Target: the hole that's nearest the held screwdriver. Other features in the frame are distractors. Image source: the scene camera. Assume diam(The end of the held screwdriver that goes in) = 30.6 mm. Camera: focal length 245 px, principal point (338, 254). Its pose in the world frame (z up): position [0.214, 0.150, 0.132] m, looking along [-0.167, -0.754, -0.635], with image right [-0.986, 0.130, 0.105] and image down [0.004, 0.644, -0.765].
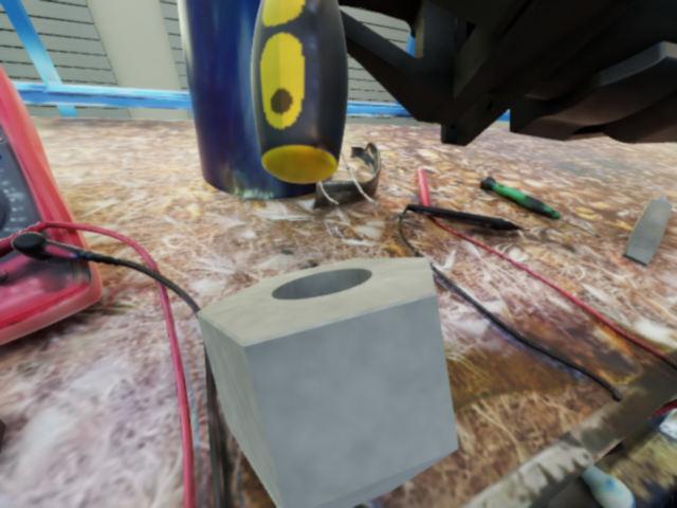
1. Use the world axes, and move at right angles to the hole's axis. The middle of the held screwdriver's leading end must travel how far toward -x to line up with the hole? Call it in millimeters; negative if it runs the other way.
-0.2
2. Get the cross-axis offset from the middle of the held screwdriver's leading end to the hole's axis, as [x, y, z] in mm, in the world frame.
[0.2, 3.0, 2.0]
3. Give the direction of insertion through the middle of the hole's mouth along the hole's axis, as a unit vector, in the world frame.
[-0.20, 0.56, -0.81]
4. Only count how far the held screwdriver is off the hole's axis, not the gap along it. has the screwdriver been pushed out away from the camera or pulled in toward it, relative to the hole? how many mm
pushed out away from the camera, 3.6 mm
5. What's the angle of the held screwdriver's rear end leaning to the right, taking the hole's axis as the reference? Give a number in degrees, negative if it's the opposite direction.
+11
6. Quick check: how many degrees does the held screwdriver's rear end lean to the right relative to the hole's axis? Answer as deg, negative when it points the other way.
+11
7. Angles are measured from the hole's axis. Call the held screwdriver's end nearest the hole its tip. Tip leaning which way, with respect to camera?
Toward the camera.
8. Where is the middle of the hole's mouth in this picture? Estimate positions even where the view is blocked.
(322, 281)
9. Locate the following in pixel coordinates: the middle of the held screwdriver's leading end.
(300, 175)
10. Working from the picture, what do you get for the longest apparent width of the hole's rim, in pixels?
103 px
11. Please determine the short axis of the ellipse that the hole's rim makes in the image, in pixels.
23 px
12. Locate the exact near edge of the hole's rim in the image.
(325, 295)
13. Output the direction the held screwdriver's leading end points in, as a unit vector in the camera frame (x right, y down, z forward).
[0.01, 0.99, -0.11]
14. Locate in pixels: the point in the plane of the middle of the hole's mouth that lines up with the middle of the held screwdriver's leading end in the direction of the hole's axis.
(321, 279)
